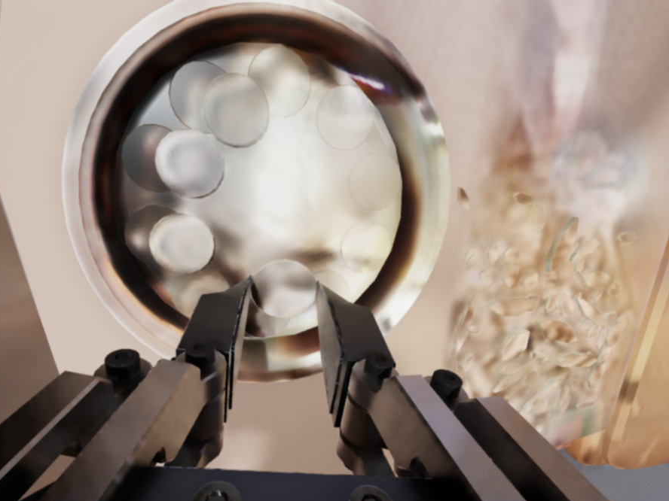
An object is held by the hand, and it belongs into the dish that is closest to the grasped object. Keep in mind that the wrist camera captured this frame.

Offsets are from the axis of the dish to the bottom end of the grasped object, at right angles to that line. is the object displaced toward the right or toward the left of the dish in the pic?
toward the left
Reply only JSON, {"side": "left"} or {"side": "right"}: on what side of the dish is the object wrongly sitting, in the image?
{"side": "left"}
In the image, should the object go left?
No
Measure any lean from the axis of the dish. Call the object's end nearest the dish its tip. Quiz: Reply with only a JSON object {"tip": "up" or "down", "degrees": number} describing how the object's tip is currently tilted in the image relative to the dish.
{"tip": "up", "degrees": 13}
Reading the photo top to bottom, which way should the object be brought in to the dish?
Toward the top
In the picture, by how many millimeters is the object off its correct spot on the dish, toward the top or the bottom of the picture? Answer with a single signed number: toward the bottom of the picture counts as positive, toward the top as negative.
+26 mm
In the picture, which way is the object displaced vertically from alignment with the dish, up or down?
Down
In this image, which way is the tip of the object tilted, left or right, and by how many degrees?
Right, 10 degrees
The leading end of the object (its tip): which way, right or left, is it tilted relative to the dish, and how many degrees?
Right, 10°
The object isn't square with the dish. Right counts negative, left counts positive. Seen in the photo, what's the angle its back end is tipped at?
10°
